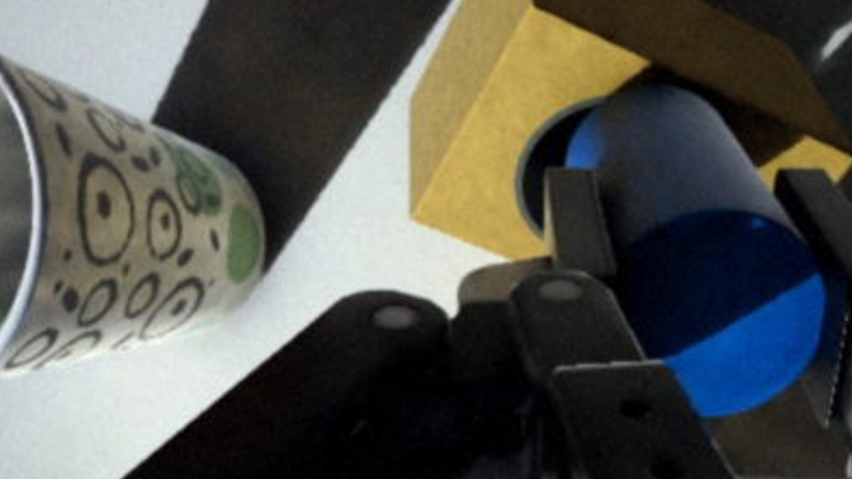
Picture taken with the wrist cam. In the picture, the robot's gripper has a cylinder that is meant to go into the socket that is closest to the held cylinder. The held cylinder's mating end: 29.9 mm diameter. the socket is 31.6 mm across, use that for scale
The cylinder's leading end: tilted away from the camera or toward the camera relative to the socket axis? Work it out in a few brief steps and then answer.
If it were straight, the cylinder would be seen about 32° from end-on
It's seen about 21° from end-on
Its rear end leans 32 - 21 = 11° toward the camera, so its leading end points away from the camera
Answer: Away

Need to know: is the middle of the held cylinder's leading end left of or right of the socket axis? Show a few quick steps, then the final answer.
Leading end at [649, 167], socket at [609, 181]
Gap along the axis ≈ 3.9 mm
Pushed straight in, it lands at [645, 156]
Its miss has a component of 42.3 px right
Scale that way ≈ 5.67 px/mm
Offset = 42.3 / 5.67 = 7.5 mm
Answer: Right

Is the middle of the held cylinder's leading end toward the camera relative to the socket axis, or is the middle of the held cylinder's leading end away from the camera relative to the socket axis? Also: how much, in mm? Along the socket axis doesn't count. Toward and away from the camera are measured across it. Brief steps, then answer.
Leading end at [649, 167], socket at [609, 181]
Gap along the axis ≈ 3.9 mm
Pushed straight in, it lands at [645, 156]
Its miss has a component of 13.5 px toward the camera
Scale that way ≈ 4.73 px/mm
Offset = 13.5 / 4.73 = 2.9 mm
Answer: 2.9 mm toward

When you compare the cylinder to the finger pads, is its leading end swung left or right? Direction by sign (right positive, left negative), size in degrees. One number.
0

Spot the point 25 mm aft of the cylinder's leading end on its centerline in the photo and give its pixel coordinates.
[672, 219]

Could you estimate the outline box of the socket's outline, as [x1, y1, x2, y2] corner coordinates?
[522, 102, 695, 253]

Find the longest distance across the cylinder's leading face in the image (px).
171

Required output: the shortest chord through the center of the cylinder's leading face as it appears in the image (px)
157

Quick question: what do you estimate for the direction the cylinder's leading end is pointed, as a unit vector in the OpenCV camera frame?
[0.02, -0.43, 0.90]
